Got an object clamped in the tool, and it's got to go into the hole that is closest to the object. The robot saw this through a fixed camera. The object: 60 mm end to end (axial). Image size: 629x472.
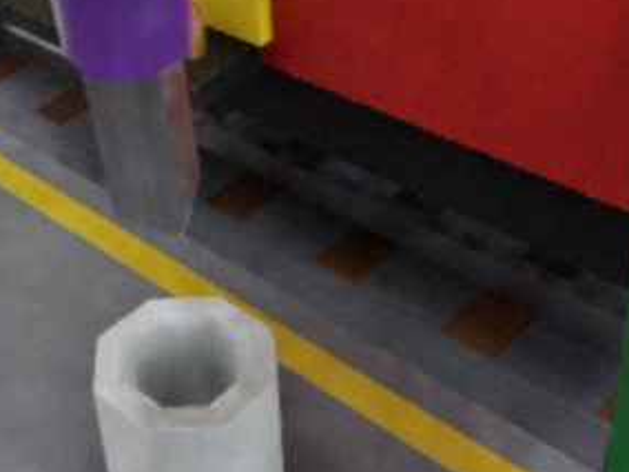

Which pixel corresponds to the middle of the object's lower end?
(161, 216)

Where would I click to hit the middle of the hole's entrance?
(184, 357)

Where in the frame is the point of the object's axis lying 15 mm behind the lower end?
(142, 113)

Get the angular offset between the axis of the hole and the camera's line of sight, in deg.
45

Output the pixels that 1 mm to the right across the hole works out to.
8.2

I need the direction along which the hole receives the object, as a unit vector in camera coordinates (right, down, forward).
[0.13, 0.84, 0.53]

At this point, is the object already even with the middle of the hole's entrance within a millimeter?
no

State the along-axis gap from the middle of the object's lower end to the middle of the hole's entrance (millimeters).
24.0

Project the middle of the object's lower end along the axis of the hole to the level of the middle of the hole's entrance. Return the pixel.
(181, 371)

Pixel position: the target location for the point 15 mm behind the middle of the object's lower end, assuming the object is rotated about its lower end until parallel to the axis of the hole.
(147, 102)

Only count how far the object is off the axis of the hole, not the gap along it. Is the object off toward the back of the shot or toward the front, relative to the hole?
Toward the front

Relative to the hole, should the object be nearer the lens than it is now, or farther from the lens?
Farther

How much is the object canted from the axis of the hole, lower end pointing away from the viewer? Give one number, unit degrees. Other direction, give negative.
7

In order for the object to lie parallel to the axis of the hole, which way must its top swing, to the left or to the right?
right

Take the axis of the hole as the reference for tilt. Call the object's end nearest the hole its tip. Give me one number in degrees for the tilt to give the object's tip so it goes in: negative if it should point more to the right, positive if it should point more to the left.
+2°
